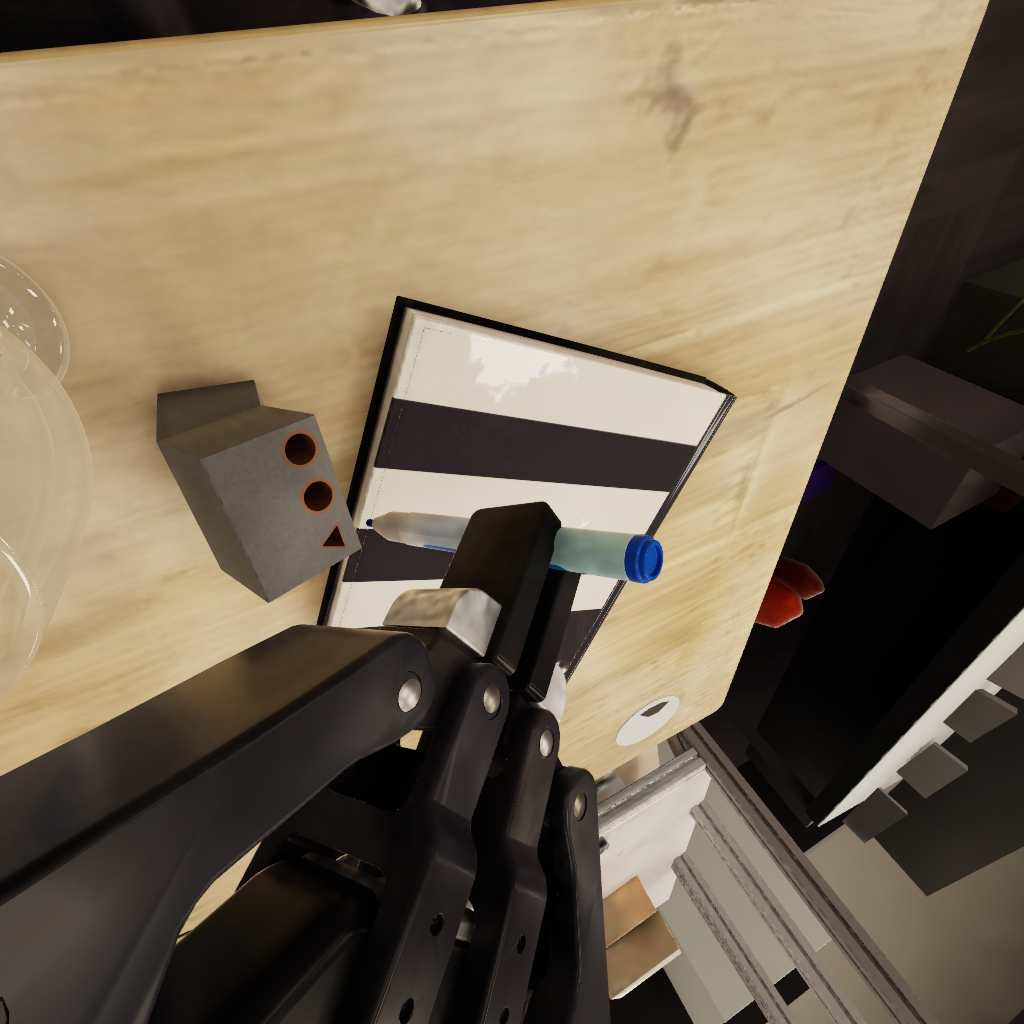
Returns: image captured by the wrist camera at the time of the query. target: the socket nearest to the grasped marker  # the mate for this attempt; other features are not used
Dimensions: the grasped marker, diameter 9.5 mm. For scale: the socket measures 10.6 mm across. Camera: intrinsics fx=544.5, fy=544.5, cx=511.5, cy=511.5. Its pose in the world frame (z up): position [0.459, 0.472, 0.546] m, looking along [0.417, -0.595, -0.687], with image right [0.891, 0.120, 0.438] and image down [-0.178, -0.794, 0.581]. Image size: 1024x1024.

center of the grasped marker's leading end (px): [367, 522]
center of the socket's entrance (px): [318, 496]
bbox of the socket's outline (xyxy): [303, 481, 332, 511]
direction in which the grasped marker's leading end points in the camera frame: [-0.75, -0.06, 0.66]
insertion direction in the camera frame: [-0.73, -0.20, 0.65]
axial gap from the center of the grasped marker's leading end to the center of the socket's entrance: 31.6 mm
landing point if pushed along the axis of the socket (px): [317, 503]
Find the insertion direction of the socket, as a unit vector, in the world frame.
[-0.34, -0.32, -0.88]
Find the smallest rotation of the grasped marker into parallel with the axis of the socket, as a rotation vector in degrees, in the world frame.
[7, -3, -2]
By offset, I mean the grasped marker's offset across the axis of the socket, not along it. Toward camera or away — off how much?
0.8 mm away from the camera.
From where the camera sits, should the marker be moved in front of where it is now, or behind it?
in front
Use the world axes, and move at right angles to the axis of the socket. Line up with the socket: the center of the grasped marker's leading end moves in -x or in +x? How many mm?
+x, 0.6 mm
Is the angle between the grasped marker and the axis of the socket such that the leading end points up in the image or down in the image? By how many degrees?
down, 8°
